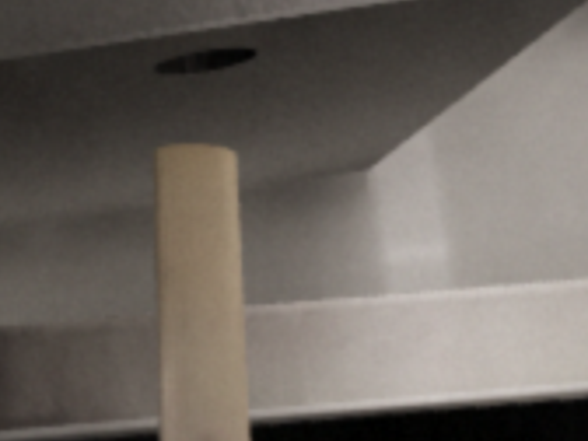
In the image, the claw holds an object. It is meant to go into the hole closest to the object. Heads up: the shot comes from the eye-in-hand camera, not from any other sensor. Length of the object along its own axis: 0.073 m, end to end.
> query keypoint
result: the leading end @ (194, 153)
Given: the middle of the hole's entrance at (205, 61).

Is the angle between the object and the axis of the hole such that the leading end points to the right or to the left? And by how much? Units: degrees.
9° right
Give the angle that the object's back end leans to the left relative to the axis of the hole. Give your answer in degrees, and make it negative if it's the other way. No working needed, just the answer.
9
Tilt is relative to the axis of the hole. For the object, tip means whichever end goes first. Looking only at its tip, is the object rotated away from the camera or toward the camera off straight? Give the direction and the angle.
Away from the camera, 10°
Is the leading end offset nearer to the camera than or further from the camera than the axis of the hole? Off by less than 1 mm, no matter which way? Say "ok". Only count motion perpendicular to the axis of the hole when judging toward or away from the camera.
further
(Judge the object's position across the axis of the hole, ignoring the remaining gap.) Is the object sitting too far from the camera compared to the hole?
Yes
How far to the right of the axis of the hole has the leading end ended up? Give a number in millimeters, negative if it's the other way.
-2.8
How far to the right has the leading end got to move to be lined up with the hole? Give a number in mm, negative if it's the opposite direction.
2.8
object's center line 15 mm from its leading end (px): (199, 301)
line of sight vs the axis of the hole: 74°
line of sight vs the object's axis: 69°
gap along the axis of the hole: 8.0 mm
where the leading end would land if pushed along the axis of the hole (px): (179, 77)
